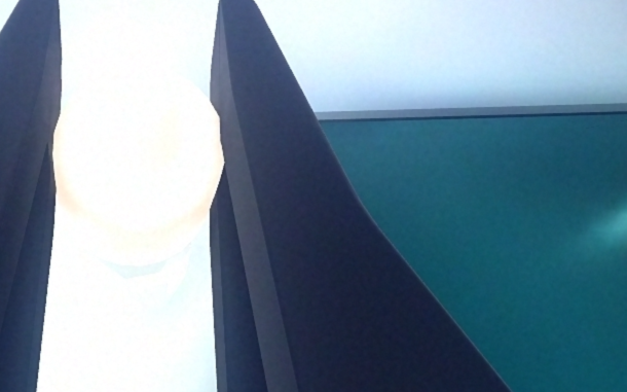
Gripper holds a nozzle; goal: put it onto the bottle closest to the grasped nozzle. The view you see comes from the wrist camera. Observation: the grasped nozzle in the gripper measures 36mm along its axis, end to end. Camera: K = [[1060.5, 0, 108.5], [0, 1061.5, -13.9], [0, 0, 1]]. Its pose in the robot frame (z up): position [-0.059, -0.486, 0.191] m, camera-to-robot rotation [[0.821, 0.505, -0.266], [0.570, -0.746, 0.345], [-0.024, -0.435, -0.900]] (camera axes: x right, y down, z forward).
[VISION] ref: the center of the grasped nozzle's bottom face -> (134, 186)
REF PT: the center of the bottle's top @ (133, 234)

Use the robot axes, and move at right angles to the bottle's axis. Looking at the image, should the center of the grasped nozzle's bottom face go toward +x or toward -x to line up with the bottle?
+x
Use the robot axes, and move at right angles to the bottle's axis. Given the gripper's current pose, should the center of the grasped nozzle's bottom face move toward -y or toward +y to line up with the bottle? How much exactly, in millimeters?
-y, 3.0 mm
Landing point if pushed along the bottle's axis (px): (134, 202)
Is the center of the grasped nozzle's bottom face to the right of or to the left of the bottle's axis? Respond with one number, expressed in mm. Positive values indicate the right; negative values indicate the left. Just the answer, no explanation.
0.1
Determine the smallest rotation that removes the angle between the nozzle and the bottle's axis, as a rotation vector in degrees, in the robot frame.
[-2, -2, 0]
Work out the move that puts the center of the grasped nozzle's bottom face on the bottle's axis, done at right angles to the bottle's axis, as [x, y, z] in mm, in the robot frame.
[2.0, -3.0, 0.0]
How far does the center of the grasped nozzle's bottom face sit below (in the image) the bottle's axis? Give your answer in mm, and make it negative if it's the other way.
-3.6
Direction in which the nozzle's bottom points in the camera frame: [0.02, 0.40, 0.92]
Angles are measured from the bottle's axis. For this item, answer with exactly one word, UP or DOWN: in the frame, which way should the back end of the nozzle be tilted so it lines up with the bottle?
UP
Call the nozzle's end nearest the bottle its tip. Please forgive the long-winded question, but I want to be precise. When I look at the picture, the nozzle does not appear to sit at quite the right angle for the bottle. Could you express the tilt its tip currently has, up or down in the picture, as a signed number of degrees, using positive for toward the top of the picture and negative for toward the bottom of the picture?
+3°
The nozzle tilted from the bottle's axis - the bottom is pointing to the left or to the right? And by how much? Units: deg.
0 deg
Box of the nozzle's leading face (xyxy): [56, 111, 211, 265]
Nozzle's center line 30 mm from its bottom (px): (134, 106)
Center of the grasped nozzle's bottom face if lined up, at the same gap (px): (133, 219)
